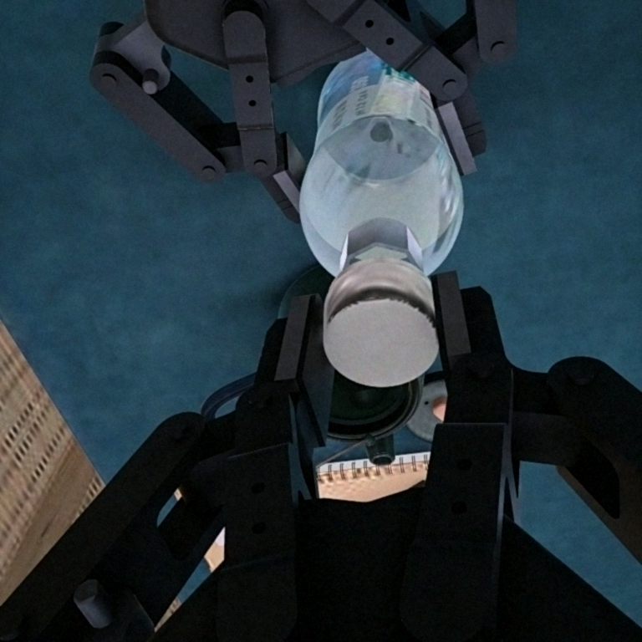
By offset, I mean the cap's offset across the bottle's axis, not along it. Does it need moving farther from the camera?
Yes.

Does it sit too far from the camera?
No.

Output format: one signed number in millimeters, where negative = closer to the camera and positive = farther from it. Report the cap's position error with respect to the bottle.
-3.9
